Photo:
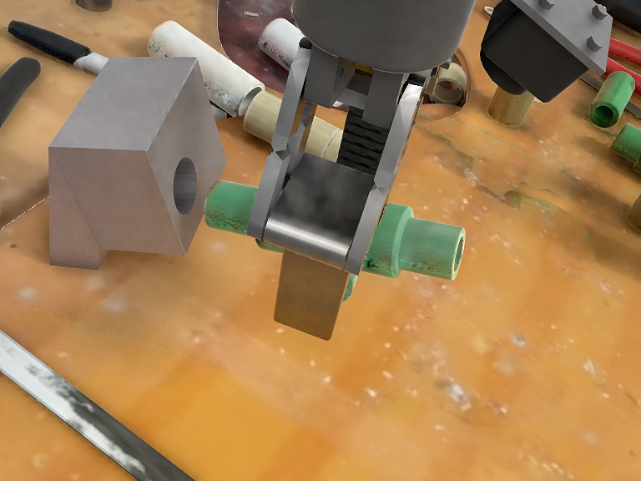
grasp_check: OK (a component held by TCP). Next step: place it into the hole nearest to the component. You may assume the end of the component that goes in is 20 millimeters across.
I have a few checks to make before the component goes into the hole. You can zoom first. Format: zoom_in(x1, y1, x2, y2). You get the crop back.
zoom_in(160, 110, 300, 250)
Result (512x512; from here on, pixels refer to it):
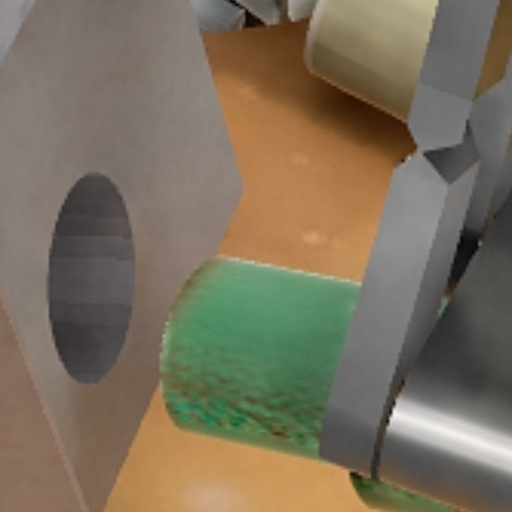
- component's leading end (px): (202, 344)
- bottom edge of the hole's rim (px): (88, 385)
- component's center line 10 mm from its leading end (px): (284, 360)
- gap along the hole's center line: 13.2 mm
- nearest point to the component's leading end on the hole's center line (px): (204, 284)
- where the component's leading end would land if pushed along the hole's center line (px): (92, 338)
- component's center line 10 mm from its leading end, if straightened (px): (288, 349)
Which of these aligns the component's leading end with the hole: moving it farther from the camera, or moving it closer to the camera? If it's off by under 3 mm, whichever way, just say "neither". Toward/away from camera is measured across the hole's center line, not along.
neither
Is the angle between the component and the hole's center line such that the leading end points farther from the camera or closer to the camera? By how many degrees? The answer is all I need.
farther, 6°
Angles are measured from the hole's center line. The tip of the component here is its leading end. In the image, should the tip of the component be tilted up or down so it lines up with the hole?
down
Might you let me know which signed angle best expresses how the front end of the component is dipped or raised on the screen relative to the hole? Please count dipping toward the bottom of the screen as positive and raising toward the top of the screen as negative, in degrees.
-7°
